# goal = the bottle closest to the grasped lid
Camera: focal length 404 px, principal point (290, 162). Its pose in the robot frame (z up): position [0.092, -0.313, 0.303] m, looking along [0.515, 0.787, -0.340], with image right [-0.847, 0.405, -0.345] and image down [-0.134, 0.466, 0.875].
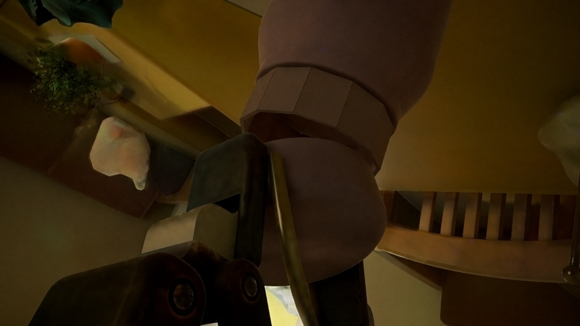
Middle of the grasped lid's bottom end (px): (289, 198)
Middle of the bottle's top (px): (307, 151)
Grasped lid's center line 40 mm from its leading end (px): (308, 311)
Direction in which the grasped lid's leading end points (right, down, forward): [-0.14, -0.74, 0.66]
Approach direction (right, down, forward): [0.35, -0.87, 0.34]
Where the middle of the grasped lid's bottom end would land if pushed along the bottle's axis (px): (306, 151)
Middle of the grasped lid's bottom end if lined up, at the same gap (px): (289, 197)
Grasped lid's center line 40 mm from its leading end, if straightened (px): (244, 313)

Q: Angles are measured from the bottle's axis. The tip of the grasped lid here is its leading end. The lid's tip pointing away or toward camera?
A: away

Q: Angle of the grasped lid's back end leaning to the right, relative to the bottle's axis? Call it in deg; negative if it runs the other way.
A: 24

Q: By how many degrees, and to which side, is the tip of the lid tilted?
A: 24° to the left

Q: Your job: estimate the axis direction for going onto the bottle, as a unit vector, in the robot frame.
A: [0.00, 0.00, -1.00]

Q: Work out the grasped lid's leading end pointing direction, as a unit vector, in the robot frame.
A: [0.56, 0.12, -0.82]

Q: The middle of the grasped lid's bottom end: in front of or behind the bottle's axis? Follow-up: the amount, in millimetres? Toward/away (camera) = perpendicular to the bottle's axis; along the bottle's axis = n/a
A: Behind, 0.3 mm
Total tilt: 35°
